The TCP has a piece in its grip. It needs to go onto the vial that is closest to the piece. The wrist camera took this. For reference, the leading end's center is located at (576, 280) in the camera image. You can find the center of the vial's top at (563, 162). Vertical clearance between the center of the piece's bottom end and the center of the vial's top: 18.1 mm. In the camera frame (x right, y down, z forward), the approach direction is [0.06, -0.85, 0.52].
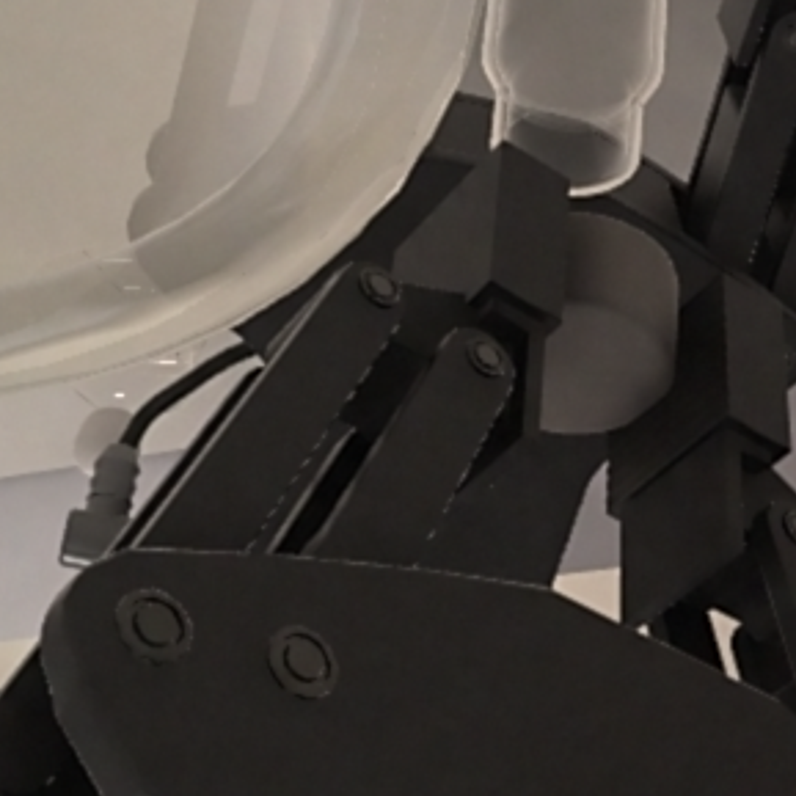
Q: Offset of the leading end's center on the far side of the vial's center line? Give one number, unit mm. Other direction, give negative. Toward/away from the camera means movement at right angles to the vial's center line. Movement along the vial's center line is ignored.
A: -5
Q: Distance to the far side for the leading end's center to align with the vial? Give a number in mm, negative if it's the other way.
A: 5
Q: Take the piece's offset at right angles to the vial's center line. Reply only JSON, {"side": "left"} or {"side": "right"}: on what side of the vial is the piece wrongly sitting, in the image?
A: {"side": "right"}
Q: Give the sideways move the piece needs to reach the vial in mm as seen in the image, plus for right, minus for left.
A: -2 mm
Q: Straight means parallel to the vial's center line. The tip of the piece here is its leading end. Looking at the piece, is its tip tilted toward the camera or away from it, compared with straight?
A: away
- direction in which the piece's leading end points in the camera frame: [0.06, -0.73, 0.68]
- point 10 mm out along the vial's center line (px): (557, 239)
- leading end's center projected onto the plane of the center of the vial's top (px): (587, 136)
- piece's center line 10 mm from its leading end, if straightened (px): (570, 366)
